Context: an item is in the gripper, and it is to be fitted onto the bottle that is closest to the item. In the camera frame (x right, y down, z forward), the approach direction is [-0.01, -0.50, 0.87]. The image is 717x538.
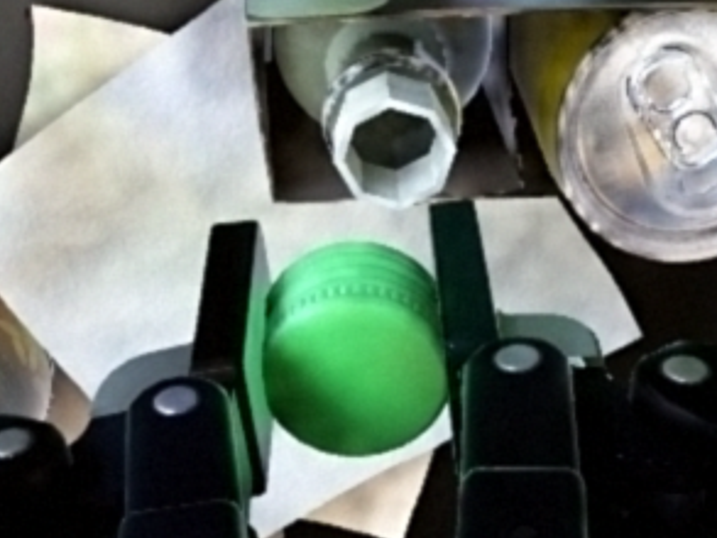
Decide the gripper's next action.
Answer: Move the item 0.0077 m to the right and 0.0056 m toward the viewer. Then slide it straight on.
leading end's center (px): (354, 317)
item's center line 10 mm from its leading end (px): (355, 355)
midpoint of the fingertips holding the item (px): (352, 275)
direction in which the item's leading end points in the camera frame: [-0.01, -0.50, 0.87]
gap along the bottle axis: 0.0448 m
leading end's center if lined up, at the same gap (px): (407, 279)
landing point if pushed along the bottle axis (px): (352, 186)
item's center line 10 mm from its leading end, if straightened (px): (355, 354)
